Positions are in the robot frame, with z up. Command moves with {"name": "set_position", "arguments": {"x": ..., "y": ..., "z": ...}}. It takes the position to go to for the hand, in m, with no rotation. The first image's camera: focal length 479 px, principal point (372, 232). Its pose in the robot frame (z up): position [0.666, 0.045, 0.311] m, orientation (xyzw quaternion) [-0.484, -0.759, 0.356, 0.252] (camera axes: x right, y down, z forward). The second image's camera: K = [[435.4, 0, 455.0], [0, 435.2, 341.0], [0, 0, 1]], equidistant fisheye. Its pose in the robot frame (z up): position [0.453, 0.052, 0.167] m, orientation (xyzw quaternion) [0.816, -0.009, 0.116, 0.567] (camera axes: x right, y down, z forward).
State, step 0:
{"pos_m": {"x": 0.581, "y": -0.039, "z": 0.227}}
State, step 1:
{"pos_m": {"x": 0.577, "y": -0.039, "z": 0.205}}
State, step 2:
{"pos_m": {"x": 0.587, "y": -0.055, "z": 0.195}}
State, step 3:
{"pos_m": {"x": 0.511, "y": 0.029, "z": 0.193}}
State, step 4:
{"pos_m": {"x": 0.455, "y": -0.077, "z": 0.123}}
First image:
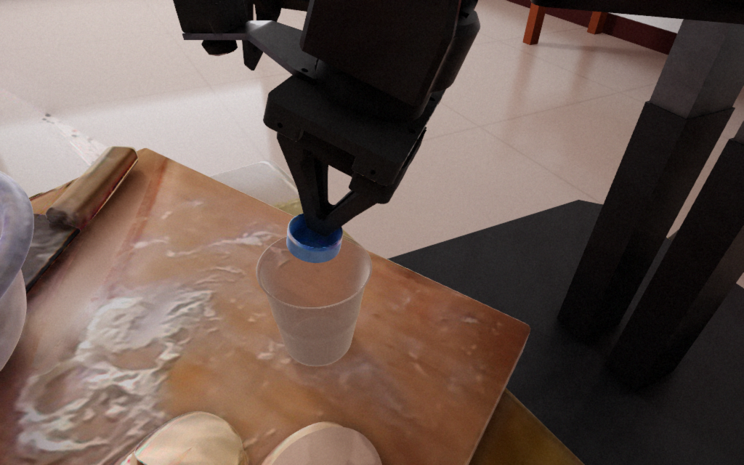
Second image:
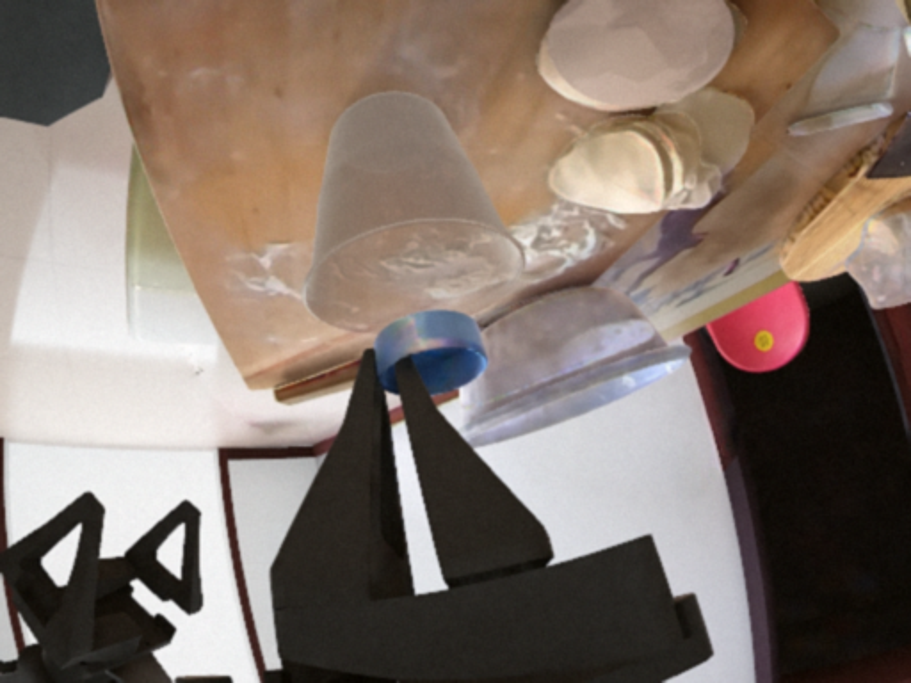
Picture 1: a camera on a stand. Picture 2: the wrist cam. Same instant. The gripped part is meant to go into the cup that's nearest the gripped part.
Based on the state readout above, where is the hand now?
{"x": 0.455, "y": -0.077, "z": 0.123}
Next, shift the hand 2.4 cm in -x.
{"name": "set_position", "arguments": {"x": 0.431, "y": -0.077, "z": 0.123}}
